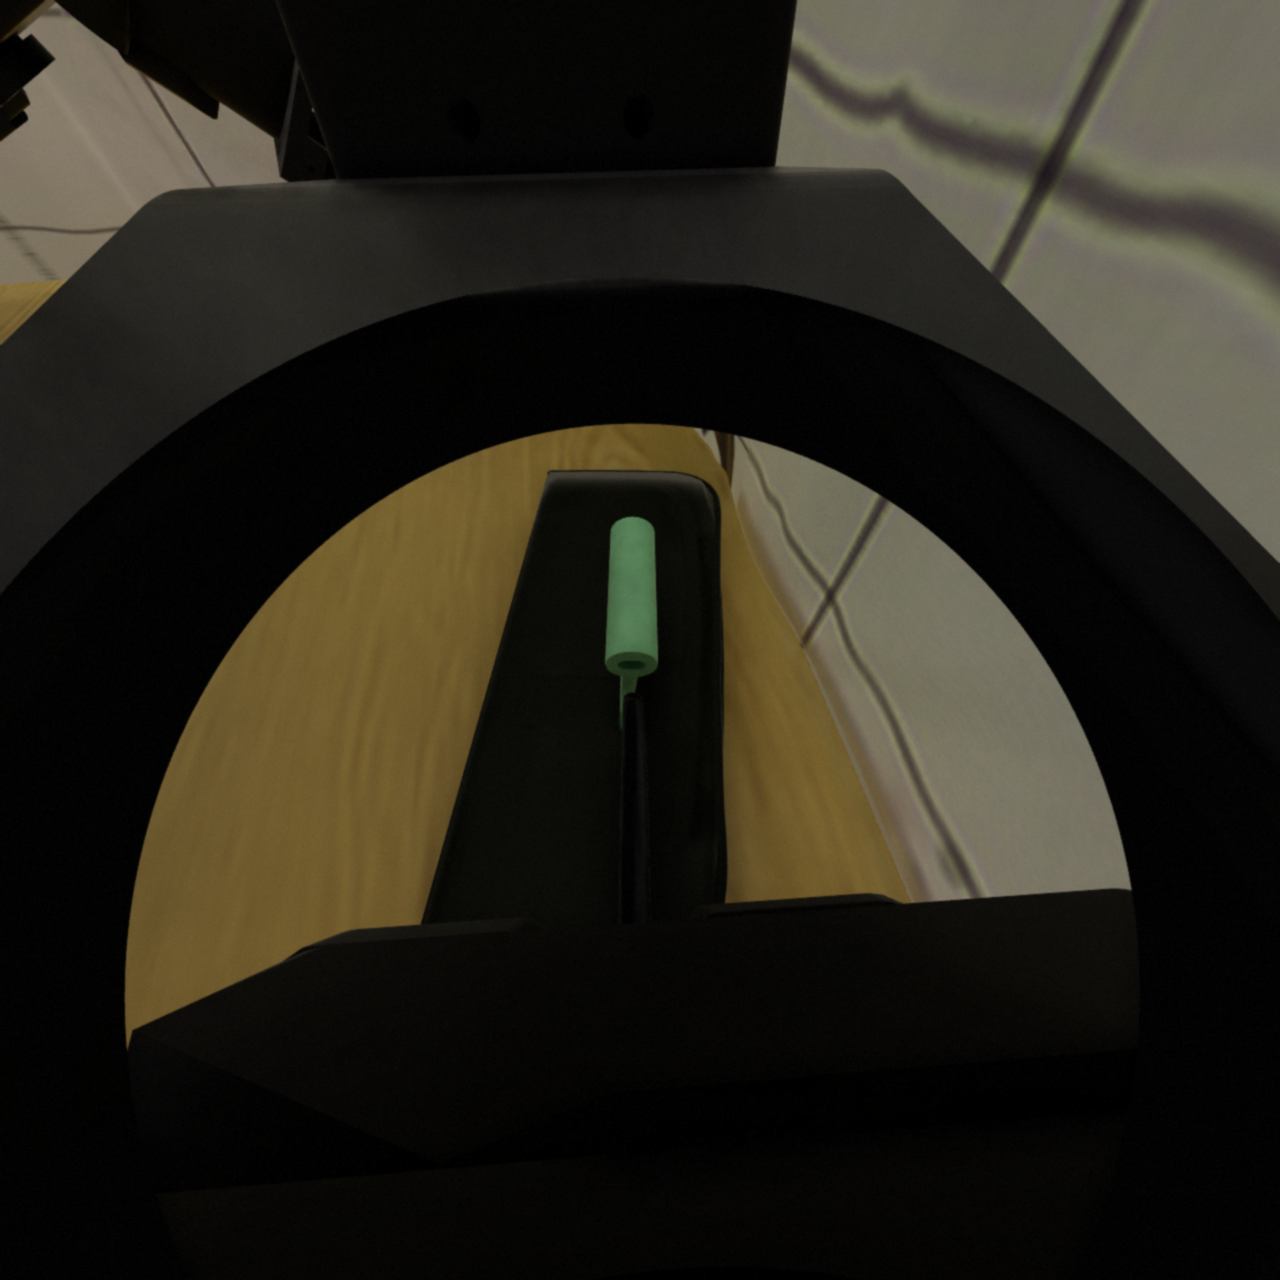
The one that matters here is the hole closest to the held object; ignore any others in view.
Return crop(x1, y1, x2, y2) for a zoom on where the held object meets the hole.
crop(500, 640, 710, 850)
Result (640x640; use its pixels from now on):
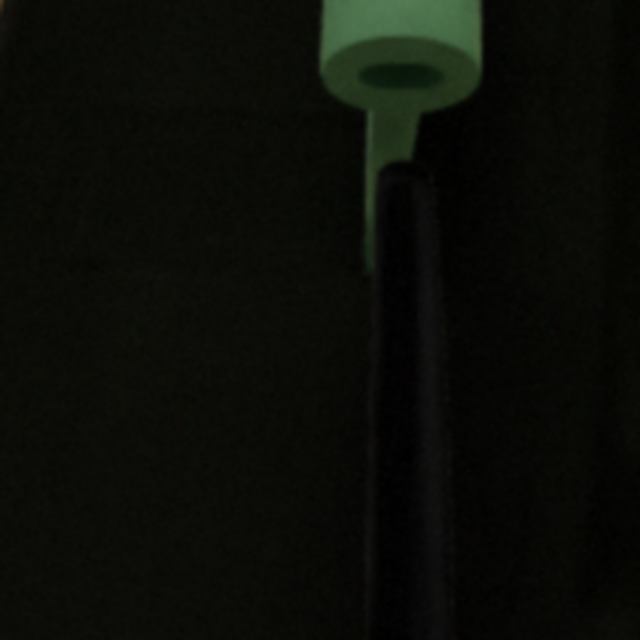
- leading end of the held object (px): (404, 160)
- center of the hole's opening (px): (401, 76)
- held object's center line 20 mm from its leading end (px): (404, 425)
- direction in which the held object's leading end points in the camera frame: [-0.01, -0.95, 0.30]
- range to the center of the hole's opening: 11.8 cm
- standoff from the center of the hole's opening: 8 mm
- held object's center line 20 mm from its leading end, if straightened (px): (402, 414)

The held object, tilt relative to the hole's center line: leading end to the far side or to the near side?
near side

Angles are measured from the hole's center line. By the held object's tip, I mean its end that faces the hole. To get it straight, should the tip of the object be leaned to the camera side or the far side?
Lean it 15° to the far side.

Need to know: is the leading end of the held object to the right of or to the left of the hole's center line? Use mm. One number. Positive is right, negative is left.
0

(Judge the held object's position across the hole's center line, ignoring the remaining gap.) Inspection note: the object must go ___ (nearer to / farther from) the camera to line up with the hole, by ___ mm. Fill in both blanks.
Farther from, 2 mm

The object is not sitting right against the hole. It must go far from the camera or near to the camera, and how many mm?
Far from the camera, by 2 mm.
